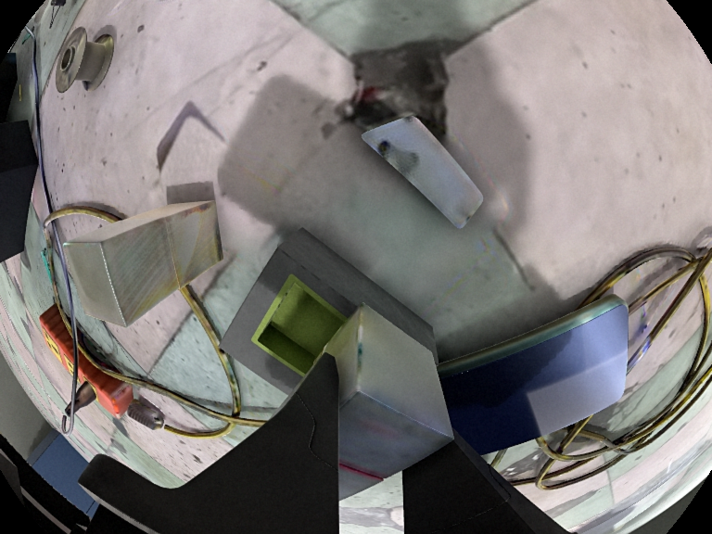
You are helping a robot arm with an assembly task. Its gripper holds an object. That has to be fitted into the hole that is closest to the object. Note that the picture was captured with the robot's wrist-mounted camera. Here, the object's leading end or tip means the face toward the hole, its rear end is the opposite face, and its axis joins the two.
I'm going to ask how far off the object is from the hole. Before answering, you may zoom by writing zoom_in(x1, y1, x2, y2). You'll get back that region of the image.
zoom_in(150, 114, 570, 534)
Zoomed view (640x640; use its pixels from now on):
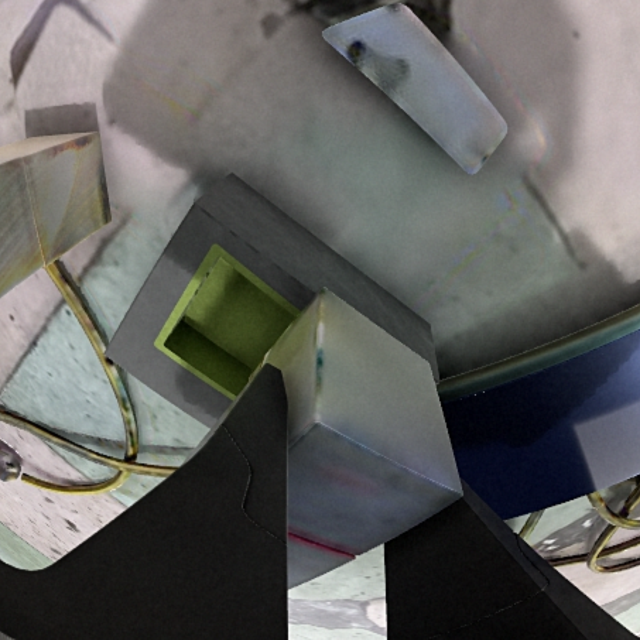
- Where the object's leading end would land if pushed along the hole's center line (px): (342, 350)
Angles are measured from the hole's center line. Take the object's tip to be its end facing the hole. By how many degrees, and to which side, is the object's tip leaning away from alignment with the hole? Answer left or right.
5 degrees, left
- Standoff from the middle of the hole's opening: 7.4 mm
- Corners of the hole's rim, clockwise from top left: (218, 256), (346, 349), (269, 417), (157, 341)
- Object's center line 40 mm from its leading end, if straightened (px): (322, 494)
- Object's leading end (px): (340, 367)
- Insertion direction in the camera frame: [0.13, -0.37, 0.92]
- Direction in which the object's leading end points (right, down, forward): [0.04, -0.38, 0.92]
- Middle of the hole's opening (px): (246, 346)
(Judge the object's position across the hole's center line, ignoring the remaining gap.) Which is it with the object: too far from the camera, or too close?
Too close to the camera, 8.2 mm.
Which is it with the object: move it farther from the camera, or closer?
Move it farther from the camera, 8.2 mm.
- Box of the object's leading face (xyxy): [244, 284, 437, 430]
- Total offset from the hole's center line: 27.7 mm
